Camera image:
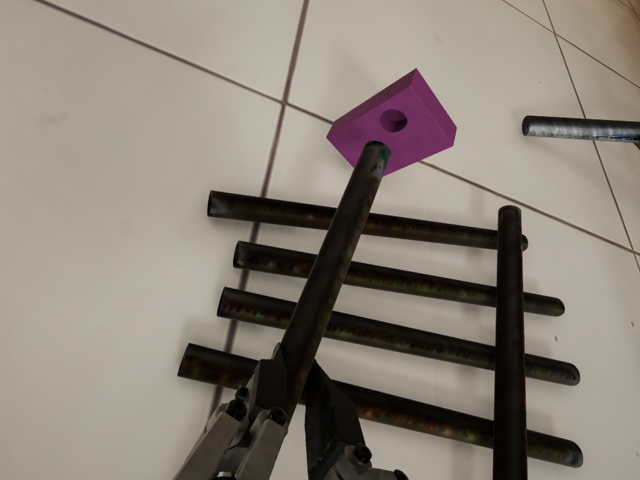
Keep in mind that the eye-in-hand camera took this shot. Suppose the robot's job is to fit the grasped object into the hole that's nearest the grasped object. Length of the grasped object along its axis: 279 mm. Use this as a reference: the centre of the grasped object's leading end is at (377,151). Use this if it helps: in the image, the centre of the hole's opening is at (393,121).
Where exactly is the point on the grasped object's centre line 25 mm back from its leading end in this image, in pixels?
(365,181)
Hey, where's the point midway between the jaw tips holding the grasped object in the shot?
(294,354)
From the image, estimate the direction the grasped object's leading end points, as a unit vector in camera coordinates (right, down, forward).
[0.36, -0.83, 0.43]
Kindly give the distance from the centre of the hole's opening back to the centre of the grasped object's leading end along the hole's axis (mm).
35
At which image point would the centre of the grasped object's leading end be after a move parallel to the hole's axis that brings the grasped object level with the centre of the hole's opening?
(389,119)
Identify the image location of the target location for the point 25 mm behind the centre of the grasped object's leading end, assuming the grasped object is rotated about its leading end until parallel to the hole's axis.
(367,177)
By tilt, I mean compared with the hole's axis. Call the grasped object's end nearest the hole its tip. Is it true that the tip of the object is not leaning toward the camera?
No
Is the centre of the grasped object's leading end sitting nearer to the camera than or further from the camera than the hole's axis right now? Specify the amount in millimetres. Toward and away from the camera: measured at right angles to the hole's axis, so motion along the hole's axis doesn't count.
0 mm
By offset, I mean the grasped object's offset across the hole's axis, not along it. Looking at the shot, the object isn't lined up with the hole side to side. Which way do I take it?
Right
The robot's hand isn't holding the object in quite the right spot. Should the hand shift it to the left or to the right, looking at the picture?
It should shift it to the right.
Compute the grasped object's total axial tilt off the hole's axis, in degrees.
8
